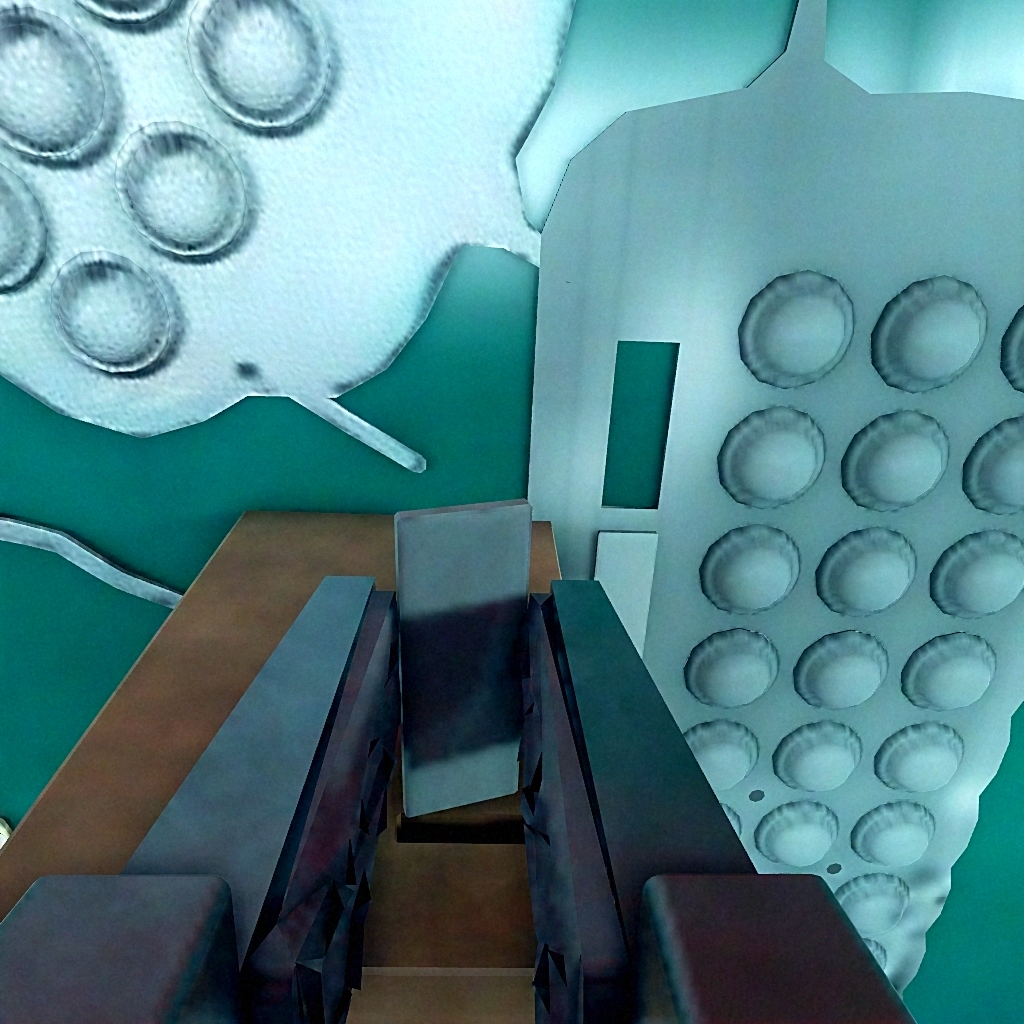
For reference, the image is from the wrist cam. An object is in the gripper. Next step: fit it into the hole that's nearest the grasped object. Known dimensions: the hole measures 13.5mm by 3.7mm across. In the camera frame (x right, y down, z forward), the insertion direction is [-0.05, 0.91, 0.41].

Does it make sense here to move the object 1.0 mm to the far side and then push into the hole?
Not yet. That move goes the wrong way. Twist the object 17° clockwise, as seen from its rear end. Shift the object 1.0 mm to the near side. Then push it straight in.
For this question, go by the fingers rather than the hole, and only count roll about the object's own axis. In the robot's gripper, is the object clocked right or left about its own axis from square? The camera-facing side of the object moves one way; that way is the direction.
right
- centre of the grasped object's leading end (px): (461, 800)
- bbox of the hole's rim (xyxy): [393, 812, 531, 844]
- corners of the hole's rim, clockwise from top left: (397, 812), (530, 814), (531, 844), (393, 842)
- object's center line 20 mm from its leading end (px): (463, 631)
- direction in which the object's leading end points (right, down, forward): [-0.04, 0.91, 0.42]
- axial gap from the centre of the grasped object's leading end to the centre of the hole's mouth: 2.6 mm
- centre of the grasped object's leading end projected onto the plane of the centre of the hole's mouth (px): (460, 820)
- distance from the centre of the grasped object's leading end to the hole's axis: 1.0 mm
